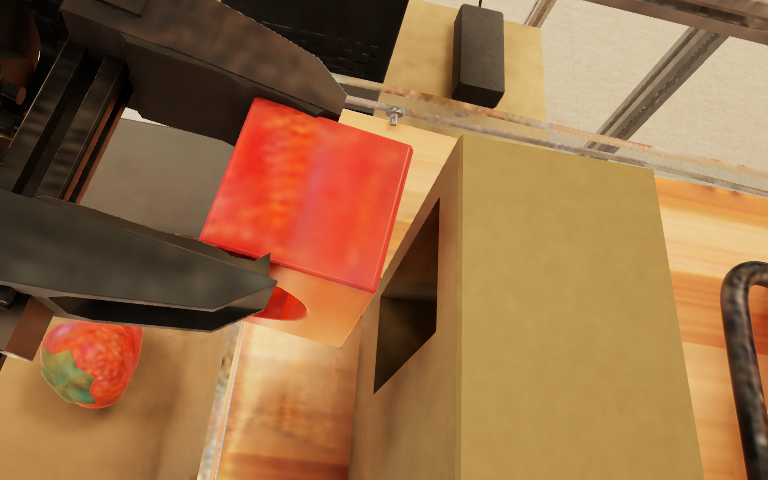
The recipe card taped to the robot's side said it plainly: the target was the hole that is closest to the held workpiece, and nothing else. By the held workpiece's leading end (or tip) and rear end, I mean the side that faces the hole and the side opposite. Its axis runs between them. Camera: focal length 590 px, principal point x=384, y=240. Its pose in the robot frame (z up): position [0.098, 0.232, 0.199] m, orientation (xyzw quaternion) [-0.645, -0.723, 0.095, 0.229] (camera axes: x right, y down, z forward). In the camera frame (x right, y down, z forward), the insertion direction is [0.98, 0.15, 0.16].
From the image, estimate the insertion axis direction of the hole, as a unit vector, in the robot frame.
[0.00, 1.00, 0.00]
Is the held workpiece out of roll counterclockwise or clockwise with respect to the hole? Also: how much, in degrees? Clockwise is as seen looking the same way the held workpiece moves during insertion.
7° clockwise
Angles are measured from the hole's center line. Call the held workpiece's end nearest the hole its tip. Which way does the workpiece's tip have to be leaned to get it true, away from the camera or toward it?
Away
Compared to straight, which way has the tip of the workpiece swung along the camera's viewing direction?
Toward the camera
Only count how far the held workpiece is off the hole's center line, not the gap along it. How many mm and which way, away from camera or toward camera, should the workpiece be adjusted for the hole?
13.7 mm away from the camera.
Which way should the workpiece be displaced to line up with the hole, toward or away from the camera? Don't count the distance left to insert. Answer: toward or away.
away
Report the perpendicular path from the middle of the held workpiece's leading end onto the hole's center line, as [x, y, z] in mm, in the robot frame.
[3.3, 0.0, -16.2]
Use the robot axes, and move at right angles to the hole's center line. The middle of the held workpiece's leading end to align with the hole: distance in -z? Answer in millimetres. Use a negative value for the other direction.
16.2
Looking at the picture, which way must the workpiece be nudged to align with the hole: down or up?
Down
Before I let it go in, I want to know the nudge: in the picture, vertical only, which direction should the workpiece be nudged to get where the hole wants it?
Down
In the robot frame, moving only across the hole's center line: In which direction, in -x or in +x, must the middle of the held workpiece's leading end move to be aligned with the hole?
+x
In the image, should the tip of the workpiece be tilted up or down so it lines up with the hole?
up
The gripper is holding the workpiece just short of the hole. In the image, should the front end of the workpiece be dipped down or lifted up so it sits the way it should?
up
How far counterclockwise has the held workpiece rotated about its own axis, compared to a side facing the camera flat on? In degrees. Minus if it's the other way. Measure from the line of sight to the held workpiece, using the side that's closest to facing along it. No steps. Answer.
18
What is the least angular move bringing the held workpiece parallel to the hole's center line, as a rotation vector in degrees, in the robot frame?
[-1, 0, 9]
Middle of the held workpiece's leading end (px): x=371, y=265
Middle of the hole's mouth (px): x=401, y=309
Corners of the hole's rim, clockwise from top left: x=439, y=195, x=436, y=331, x=373, y=395, x=380, y=296
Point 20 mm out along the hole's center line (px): x=320, y=298
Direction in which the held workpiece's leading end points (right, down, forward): [0.96, 0.28, 0.08]
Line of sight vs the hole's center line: 78°
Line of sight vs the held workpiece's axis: 86°
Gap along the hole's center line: 10.9 mm
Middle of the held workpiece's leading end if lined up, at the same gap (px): x=357, y=303
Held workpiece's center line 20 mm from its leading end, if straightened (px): x=279, y=251
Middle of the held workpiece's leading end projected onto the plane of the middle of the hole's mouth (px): x=419, y=272
